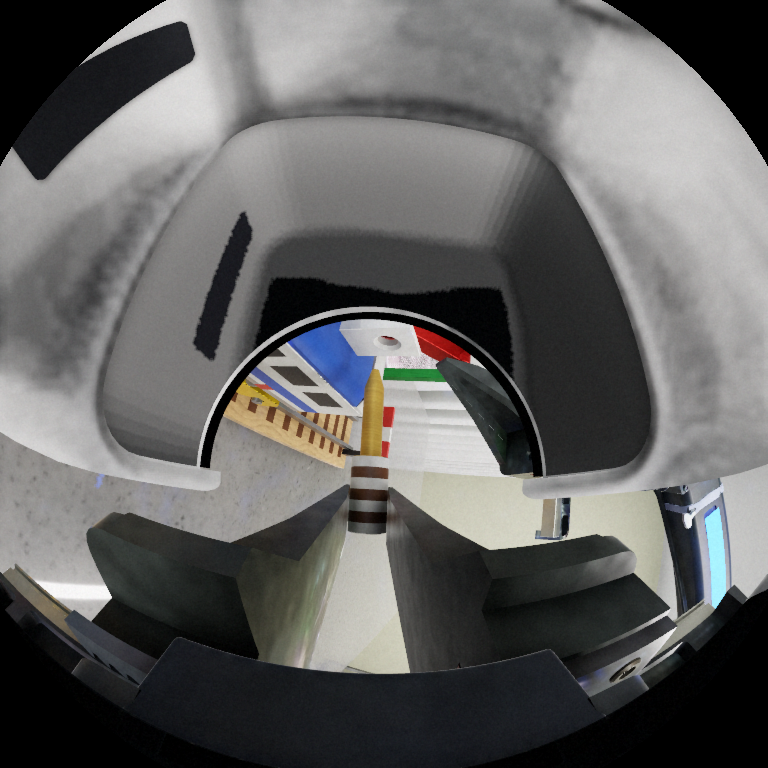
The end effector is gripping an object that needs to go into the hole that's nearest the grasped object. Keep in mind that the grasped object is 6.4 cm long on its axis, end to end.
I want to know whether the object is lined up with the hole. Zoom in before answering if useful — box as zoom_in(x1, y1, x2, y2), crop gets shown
zoom_in(290, 300, 450, 460)
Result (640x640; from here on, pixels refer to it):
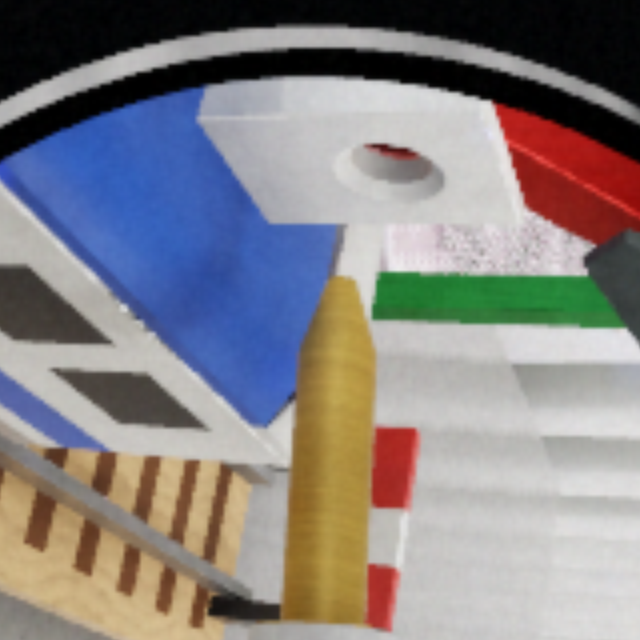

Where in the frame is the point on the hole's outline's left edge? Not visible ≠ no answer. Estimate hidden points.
(341, 163)

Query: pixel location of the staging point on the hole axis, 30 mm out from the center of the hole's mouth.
(335, 453)

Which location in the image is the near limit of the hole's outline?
(396, 148)

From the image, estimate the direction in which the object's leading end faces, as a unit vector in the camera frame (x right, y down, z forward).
[0.04, -0.93, 0.37]

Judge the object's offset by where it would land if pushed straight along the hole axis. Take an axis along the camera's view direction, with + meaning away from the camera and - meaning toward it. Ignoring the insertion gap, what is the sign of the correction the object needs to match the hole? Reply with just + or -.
-

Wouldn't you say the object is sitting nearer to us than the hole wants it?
No

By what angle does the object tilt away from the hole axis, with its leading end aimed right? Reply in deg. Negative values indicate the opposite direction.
-7.5

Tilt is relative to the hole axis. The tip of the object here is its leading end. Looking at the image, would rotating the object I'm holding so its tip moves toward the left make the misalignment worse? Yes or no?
Yes

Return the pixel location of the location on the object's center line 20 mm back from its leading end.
(330, 472)

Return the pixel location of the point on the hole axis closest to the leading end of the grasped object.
(372, 265)

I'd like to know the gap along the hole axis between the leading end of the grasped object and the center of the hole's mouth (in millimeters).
10.5

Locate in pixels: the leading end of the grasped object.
(341, 282)

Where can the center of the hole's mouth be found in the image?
(390, 173)
